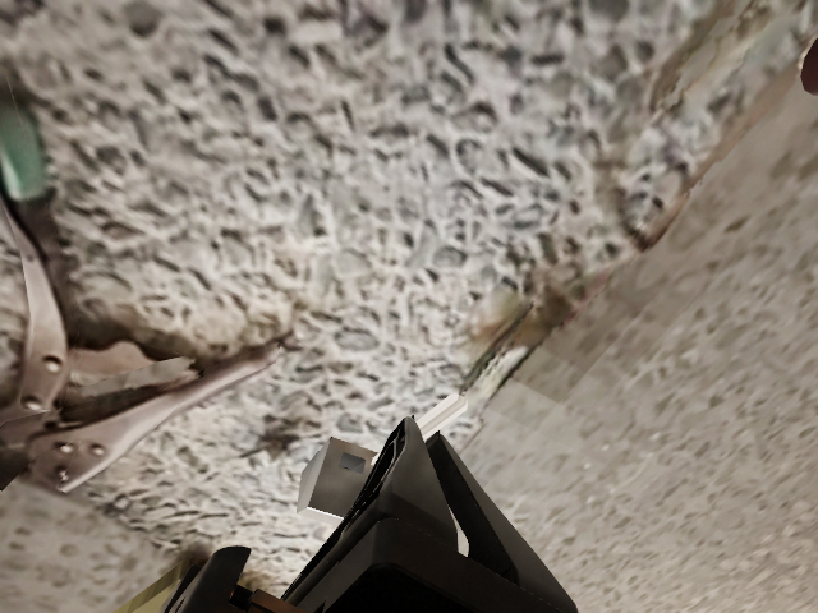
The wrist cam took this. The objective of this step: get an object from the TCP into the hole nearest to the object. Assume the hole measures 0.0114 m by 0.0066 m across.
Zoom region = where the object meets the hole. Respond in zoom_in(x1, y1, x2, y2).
zoom_in(310, 410, 440, 540)
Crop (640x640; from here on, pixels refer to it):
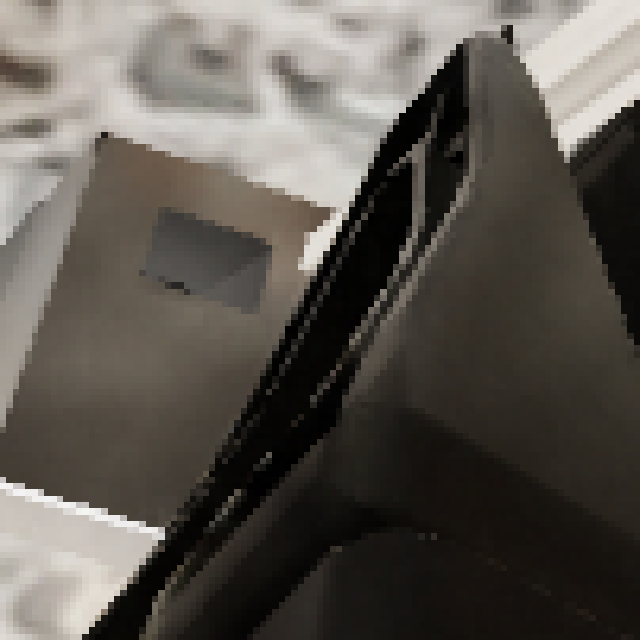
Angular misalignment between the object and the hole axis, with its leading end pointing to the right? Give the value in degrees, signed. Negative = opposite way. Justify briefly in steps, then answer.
Leading end at (325, 266)
30 mm back along its center line: (492, 141)
If it were straight, that would be at (428, 205)
The difference has a component of 68.4 px to the right
At about 11.4 px/mm, that's 68.4 / 11.4 = 6.0 mm
Its tail end leans asin(6.0 / 30) = 12° that way, so its leading end points to the left
Answer: -12
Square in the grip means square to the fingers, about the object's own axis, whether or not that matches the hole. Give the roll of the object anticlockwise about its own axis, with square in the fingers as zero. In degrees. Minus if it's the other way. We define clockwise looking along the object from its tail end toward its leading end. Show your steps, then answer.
Across its leading end, its midline runs from (300, 252) to (349, 279)
Square in the fingers, that would run from (300, 252) to (349, 280)
So it's rolled about 1° anticlockwise
Answer: 1
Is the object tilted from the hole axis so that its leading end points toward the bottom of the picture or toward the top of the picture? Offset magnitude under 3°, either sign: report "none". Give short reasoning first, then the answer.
Leading end at (325, 266)
30 mm back along its center line: (492, 141)
If it were straight, that would be at (428, 205)
The difference has a component of 72.0 px toward the top of the picture
At about 12.46 px/mm, that's 72.0 / 12.46 = 5.8 mm
Its tail end leans asin(5.8 / 30) = 11° that way, so its leading end points toward the bottom of the picture
Answer: down
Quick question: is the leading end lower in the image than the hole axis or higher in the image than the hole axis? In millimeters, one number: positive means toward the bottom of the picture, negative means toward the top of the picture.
0.2
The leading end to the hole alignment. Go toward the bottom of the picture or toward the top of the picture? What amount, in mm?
0.2 mm up
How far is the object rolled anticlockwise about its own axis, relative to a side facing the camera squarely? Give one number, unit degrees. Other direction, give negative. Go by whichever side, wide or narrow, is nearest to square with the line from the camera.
32
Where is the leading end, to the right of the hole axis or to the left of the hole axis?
right
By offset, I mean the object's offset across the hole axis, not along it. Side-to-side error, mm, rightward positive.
10.7 mm
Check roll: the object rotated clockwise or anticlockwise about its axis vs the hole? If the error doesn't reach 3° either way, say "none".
clockwise
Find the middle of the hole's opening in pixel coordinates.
(208, 260)
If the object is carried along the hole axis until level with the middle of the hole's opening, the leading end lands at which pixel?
(319, 269)
